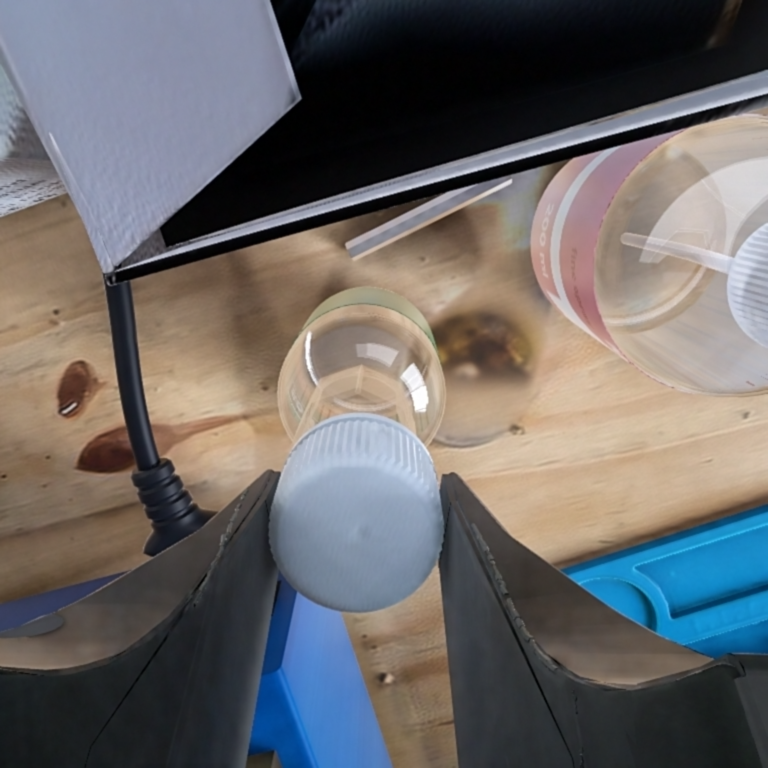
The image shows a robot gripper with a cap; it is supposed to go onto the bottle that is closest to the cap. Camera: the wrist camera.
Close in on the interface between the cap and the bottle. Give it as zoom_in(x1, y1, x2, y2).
zoom_in(240, 370, 530, 660)
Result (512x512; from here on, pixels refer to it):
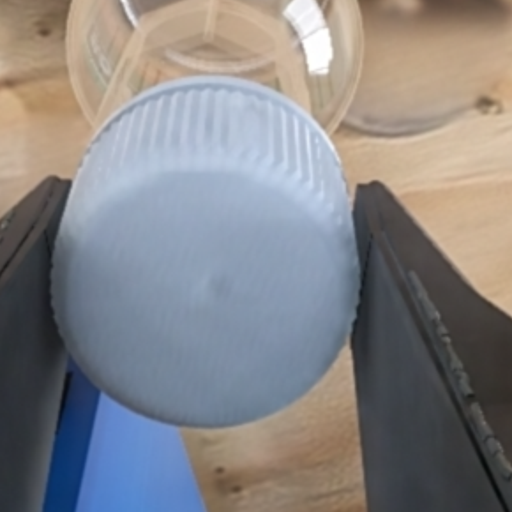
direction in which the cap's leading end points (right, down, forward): [0.00, -0.26, 0.96]

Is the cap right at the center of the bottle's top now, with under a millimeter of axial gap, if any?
no

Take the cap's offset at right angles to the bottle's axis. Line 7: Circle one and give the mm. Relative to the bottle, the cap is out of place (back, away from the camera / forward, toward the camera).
Back, away from the camera, 6 mm
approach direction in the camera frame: [0.00, -0.26, 0.97]
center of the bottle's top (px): (201, 138)
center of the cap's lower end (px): (211, 205)
